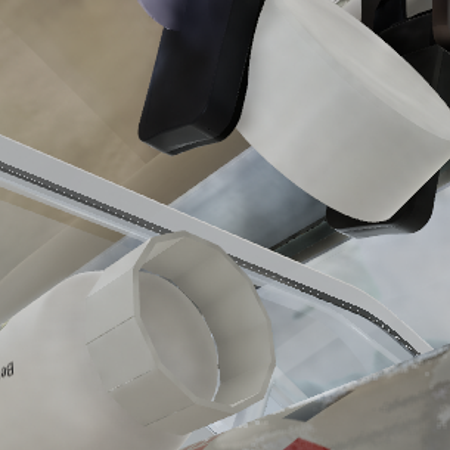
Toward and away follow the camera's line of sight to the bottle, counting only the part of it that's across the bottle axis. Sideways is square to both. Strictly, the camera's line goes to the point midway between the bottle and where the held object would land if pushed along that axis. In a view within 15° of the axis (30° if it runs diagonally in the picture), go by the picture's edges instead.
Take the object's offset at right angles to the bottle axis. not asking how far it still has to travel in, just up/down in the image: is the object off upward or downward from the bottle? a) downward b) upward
b
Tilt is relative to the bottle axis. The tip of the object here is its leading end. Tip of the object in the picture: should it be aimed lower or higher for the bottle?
higher
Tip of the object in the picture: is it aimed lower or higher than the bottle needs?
lower
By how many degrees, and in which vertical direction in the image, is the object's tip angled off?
15° down
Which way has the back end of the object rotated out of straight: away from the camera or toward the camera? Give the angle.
Away from the camera, 8°
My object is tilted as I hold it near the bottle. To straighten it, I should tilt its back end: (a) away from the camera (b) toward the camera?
b
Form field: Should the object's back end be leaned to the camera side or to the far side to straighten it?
The back end should be leaned 8° to the camera side.
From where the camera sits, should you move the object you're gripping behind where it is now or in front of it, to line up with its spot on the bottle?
In front
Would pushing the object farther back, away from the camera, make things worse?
Yes
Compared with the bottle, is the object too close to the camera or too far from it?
Too far
